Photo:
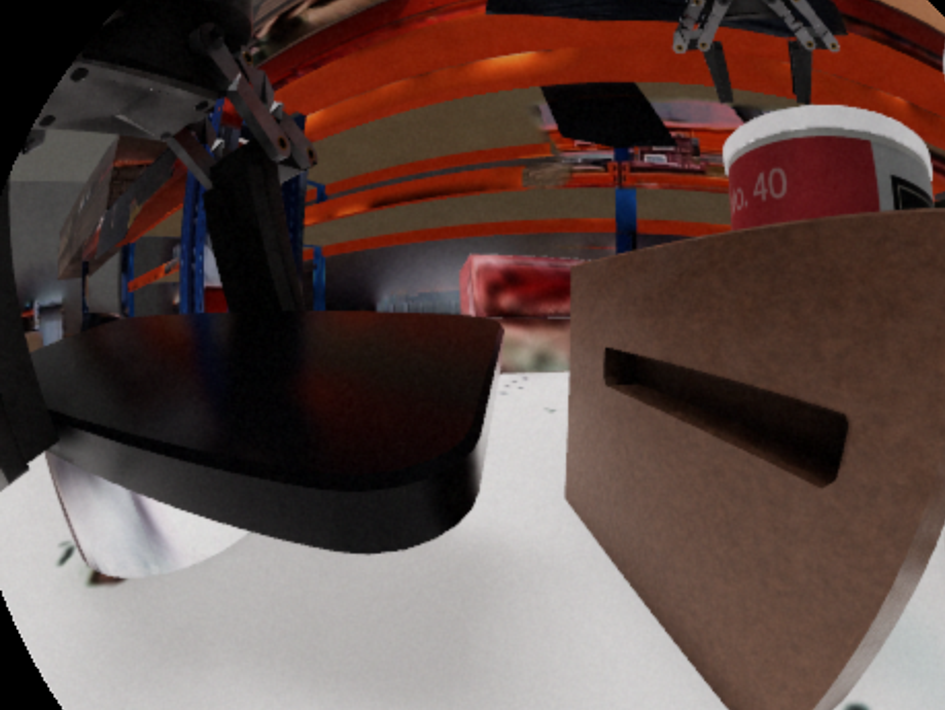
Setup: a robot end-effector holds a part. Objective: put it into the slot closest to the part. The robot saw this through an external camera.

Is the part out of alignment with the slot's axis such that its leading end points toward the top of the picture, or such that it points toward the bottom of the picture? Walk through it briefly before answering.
Leading end at [496, 383]
50 mm back along its center line: [249, 367]
If it were straight, that would be at [219, 398]
The difference has a component of 32.0 px toward the top of the picture
At about 5.36 px/mm, that's 32.0 / 5.36 = 6.0 mm
Its back end leans asin(6.0 / 50) = 7° that way, so its leading end points toward the bottom of the picture
So: Down

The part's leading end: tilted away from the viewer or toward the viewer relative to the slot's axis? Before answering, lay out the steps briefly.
If it were straight, the part would be seen about 80° from end-on
It's seen about 93° from end-on
Its back end leans 93 - 80 = 13° away from the viewer, so its leading end points toward the viewer
So: Toward

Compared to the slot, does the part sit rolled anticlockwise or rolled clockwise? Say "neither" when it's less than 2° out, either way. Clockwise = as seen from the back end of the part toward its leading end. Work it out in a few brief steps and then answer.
Across its leading end, its midline runs from [495, 409] to [497, 356]
Matched to the slot, that would run from [494, 411] to [498, 355]
So it's rolled about 9° clockwise
So: Clockwise

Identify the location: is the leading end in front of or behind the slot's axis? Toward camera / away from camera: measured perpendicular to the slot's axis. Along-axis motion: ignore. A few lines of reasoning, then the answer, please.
Leading end at [496, 383], slot at [682, 393]
Gap along the axis ≈ 39.1 mm
Pushed straight in, it lands at [687, 376]
Its miss has a component of 5.6 px toward the viewer
Scale that way ≈ 2.87 px/mm
Offset = 5.6 / 2.87 = 2.0 mm
So: In front

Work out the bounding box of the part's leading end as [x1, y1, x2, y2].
[474, 324, 506, 518]

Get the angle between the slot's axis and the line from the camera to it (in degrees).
53°

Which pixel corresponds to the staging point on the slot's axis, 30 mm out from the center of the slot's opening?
[546, 402]

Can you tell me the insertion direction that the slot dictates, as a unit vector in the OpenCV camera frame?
[0.97, -0.05, 0.24]

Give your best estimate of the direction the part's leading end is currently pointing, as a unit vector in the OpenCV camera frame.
[1.00, 0.07, 0.03]
